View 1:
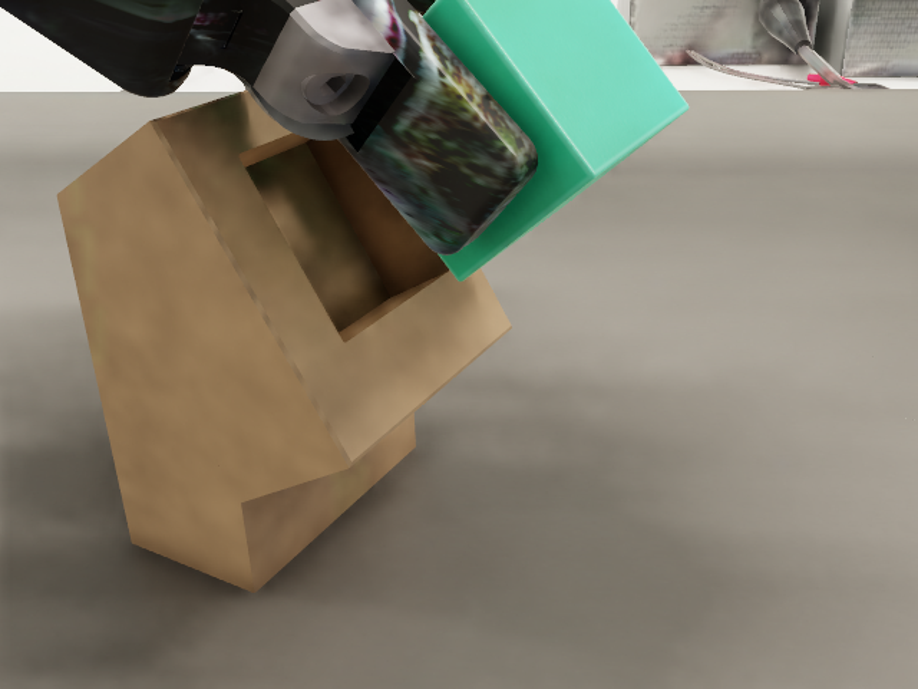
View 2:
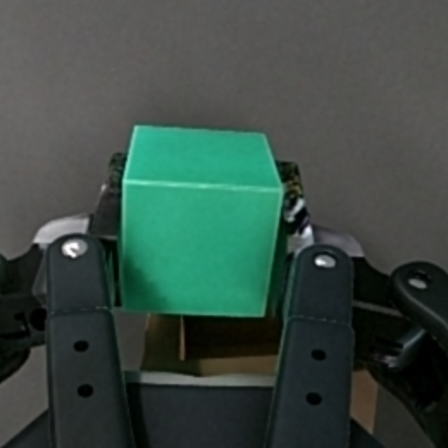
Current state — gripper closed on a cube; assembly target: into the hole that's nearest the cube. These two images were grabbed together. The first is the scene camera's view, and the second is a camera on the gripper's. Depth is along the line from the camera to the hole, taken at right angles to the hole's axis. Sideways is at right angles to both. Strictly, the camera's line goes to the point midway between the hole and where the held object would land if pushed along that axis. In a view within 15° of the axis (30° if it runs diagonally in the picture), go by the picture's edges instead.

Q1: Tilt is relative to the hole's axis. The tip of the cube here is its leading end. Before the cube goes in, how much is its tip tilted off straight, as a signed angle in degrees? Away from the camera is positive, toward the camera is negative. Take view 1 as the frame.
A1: +6.2°

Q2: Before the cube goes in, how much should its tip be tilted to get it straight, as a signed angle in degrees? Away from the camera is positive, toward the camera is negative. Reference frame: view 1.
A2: -6.2°

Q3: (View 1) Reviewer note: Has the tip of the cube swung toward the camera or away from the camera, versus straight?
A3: The tip has swung 6.2° away from the camera.

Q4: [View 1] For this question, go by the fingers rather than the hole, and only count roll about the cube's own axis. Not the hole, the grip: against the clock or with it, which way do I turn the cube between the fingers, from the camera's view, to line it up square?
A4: with

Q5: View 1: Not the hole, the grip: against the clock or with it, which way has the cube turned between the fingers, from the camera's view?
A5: against

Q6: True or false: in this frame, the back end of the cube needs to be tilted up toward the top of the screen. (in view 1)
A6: False

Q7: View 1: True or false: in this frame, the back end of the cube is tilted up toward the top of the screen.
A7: True

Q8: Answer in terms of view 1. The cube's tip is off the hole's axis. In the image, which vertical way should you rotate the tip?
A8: Up

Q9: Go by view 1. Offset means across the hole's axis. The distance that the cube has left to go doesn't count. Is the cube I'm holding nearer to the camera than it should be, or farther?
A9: It's farther than it should be.

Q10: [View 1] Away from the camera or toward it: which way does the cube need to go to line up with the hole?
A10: toward
